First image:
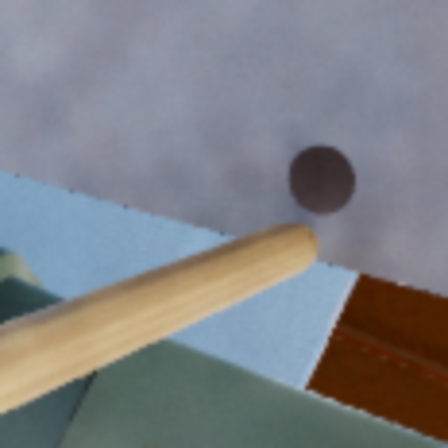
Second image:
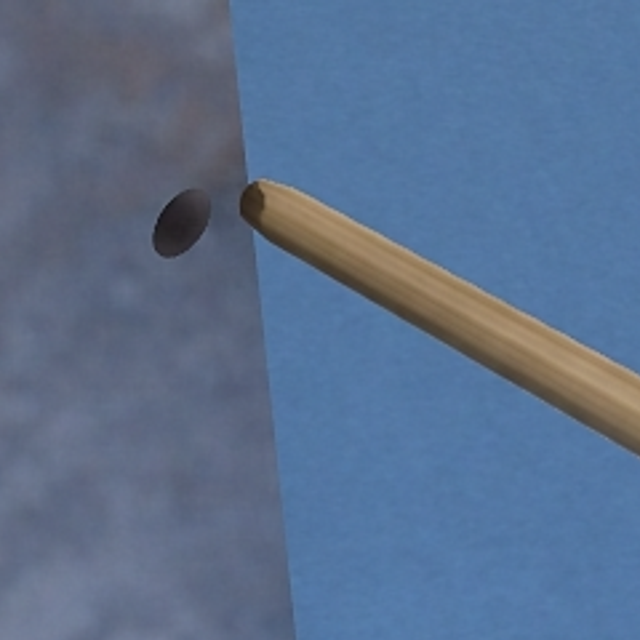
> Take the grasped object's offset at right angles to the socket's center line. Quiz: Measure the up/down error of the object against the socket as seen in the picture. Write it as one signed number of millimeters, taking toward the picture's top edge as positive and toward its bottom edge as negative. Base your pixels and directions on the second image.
+3.9 mm
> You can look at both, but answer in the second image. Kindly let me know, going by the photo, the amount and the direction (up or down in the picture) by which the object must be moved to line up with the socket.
Down, 3.9 mm
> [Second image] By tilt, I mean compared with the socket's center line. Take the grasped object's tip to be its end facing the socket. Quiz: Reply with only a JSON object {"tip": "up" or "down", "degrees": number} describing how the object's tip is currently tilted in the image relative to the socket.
{"tip": "down", "degrees": 4.7}
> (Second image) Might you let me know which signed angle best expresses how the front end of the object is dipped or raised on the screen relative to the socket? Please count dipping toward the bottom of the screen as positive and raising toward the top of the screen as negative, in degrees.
+4.7°
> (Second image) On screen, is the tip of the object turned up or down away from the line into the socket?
down
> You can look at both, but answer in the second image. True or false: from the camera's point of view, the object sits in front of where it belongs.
False
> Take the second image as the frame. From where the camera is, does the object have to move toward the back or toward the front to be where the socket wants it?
front
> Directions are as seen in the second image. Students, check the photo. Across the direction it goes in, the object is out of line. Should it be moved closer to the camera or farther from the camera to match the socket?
Closer
